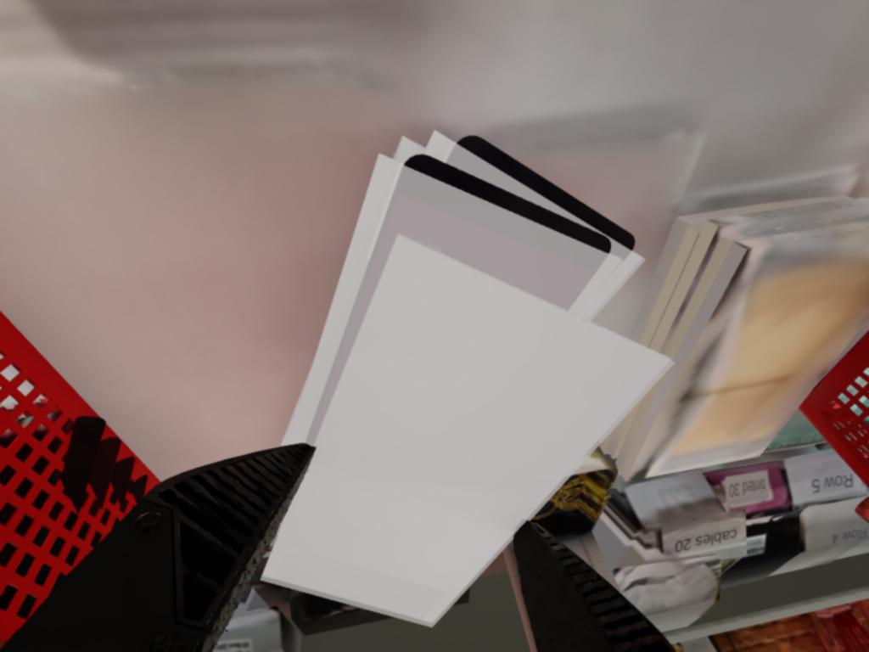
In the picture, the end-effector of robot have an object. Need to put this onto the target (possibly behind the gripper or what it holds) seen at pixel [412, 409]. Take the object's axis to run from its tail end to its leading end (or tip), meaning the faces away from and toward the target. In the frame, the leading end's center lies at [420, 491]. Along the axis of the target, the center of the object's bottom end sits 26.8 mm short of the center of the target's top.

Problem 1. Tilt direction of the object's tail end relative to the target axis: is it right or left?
Left
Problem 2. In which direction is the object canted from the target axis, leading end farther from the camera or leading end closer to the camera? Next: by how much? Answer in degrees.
Farther, 10°
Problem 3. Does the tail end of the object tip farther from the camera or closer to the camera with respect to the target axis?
Closer
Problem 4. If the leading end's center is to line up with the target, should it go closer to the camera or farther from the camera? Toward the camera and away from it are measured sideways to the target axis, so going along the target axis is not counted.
Closer
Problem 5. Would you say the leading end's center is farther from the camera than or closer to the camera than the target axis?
Farther
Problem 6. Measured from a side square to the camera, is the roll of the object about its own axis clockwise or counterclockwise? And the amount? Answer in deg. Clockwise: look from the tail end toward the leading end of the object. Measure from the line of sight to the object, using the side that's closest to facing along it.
Clockwise, 20°
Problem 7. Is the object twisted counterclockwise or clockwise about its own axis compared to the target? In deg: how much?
Clockwise, 1°
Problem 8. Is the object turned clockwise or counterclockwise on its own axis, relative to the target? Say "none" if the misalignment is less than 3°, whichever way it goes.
none
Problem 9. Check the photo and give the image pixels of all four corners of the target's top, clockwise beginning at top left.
[378, 152], [626, 260], [427, 521], [265, 512]
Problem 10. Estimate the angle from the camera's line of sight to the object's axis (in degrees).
52°
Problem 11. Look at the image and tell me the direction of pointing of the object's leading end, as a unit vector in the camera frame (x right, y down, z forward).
[0.04, -0.45, 0.89]
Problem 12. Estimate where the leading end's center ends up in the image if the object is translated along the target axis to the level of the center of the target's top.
[413, 433]
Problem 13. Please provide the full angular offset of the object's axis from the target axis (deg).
14°
